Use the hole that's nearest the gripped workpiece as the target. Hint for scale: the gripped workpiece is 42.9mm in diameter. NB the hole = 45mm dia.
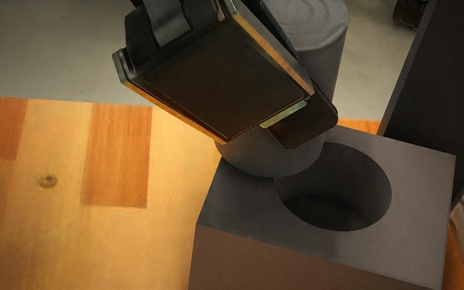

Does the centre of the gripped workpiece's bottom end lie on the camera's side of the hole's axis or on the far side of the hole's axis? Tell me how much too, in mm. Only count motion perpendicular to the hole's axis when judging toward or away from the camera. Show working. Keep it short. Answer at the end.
Leading end at [268, 136], hole at [333, 184]
Gap along the axis ≈ 3.4 mm
Pushed straight in, it lands at [266, 142]
Its miss has a component of 25.1 px away from the camera
Scale that way ≈ 1.87 px/mm
Offset = 25.1 / 1.87 = 13.4 mm
Answer: 13.4 mm to the far side

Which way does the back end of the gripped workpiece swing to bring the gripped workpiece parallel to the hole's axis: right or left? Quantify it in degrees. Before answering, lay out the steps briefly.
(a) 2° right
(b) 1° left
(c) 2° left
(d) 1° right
Leading end at [268, 136]
50 mm back along its center line: [282, 36]
If it were straight, that would be at [287, 35]
The difference has a component of 5.0 px left
At about 2.88 px/mm, that's 5.0 / 2.88 = 1.7 mm
Its back end leans asin(1.7 / 50) = 2° that way, so its leading end points right
Answer: a
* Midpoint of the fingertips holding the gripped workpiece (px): [295, 87]
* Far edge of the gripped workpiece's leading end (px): [278, 100]
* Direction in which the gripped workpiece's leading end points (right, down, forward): [-0.07, 0.69, 0.72]
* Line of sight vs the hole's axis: 43°
